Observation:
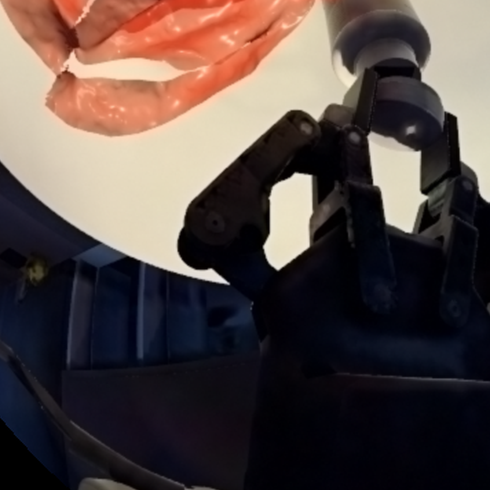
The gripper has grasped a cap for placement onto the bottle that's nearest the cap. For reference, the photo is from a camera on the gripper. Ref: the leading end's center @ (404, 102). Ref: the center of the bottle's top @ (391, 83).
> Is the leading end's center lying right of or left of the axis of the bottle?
Right
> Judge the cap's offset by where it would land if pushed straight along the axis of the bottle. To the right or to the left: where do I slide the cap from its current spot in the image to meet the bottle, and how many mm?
To the left, 2.7 mm
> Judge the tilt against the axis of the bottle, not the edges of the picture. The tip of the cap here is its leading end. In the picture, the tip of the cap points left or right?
right
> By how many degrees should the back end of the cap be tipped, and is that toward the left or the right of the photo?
24.5°, toward the right.
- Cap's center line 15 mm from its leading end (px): (398, 127)
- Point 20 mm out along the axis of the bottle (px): (401, 110)
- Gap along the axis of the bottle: 14.8 mm
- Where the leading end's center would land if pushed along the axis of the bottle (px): (396, 82)
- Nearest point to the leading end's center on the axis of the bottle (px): (398, 103)
